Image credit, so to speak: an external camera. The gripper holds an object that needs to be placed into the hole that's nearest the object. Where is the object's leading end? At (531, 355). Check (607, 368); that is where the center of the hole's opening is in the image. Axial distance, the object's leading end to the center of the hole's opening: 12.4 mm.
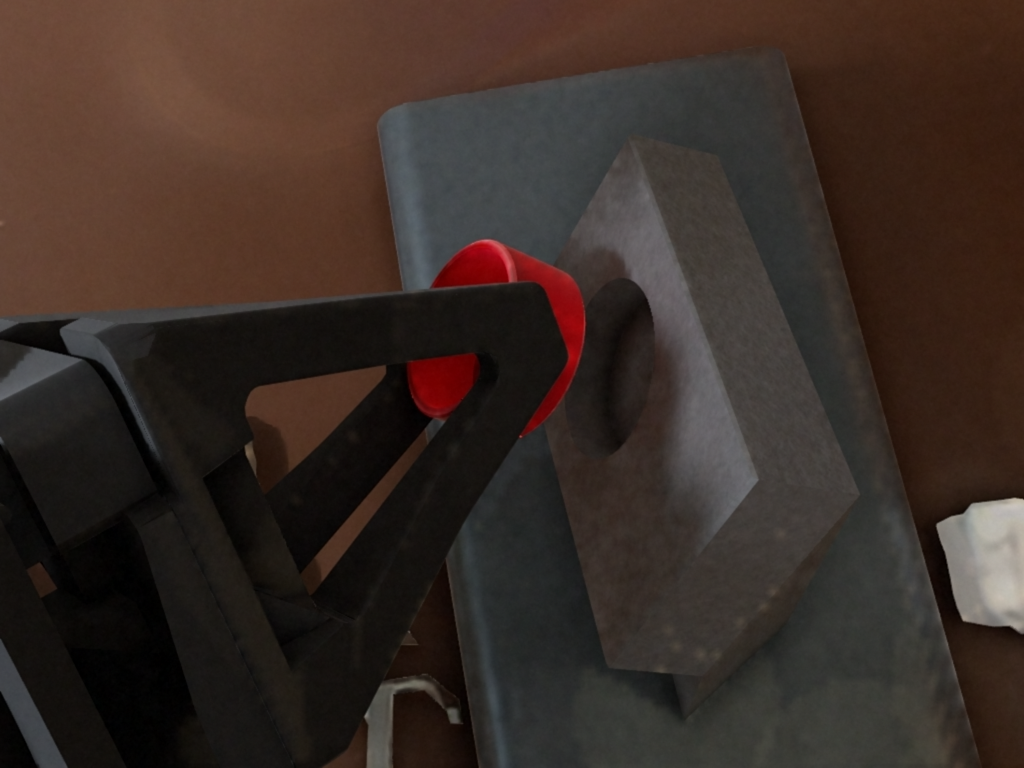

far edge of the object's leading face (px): (486, 345)
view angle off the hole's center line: 62°
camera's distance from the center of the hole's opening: 27.1 cm
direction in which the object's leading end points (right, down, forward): [0.80, 0.29, 0.53]
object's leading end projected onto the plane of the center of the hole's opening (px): (595, 366)

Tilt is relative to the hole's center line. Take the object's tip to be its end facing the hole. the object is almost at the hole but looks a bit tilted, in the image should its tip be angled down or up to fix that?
its tip should be angled up.

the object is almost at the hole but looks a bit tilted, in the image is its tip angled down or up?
its tip is angled down.

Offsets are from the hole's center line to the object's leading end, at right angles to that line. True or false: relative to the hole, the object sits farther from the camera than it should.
True

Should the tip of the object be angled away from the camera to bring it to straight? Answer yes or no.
no

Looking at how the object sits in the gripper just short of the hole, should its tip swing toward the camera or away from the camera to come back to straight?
Its tip should swing 8° toward the camera.
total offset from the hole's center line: 4.6 mm
